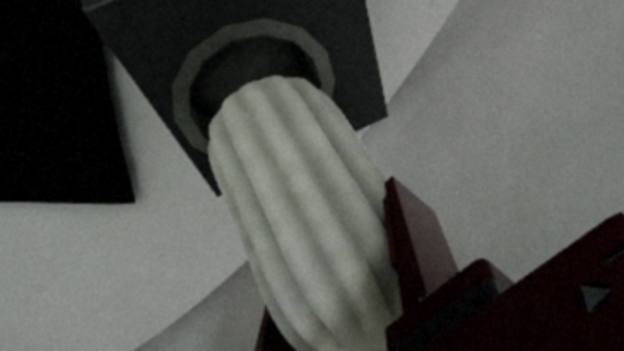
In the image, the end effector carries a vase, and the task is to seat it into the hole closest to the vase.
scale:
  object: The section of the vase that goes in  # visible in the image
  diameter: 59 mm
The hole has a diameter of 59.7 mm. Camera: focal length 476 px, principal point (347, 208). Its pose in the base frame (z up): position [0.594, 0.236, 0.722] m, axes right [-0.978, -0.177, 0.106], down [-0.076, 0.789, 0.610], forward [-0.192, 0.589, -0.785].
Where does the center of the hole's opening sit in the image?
(258, 99)
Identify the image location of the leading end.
(264, 117)
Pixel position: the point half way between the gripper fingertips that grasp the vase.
(348, 254)
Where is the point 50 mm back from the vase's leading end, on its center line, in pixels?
(310, 203)
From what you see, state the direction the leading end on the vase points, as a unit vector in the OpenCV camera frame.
[-0.45, -0.76, 0.46]
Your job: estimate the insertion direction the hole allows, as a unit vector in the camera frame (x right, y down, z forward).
[-0.39, -0.70, 0.60]
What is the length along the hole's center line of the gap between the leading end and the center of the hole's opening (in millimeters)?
6.9 mm
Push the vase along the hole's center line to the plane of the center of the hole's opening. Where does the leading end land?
(259, 108)
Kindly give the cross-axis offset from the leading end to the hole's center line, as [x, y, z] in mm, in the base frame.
[1.0, -4.6, 0.9]
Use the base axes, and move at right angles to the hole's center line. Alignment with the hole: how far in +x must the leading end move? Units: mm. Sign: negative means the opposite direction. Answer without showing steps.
+1.0
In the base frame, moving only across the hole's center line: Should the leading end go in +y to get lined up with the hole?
No
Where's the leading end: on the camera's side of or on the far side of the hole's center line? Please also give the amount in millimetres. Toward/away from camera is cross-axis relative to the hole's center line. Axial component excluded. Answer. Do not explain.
Far side, 4.7 mm
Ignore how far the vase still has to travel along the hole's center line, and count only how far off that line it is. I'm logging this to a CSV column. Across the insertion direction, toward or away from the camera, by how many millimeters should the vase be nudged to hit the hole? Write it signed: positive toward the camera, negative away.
4.7
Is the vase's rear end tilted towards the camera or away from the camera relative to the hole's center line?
Away
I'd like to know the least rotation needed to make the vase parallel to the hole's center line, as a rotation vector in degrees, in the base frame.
[7, 6, 2]
